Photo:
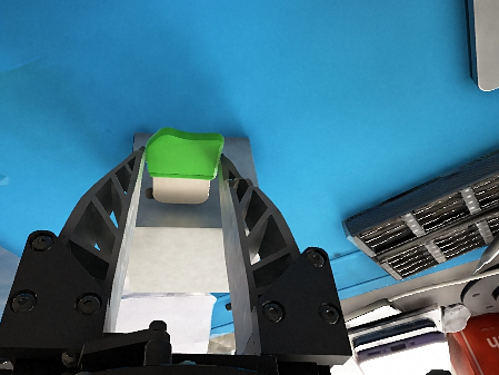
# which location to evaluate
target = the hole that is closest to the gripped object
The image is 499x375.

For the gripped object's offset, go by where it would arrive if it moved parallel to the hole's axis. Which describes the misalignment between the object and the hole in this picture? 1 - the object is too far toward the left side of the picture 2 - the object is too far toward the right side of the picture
2

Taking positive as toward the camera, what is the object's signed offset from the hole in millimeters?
+10.5 mm

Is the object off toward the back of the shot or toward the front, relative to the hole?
Toward the front

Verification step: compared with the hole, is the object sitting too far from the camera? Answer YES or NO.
NO

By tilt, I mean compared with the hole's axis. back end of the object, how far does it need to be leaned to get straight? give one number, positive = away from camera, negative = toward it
+13°
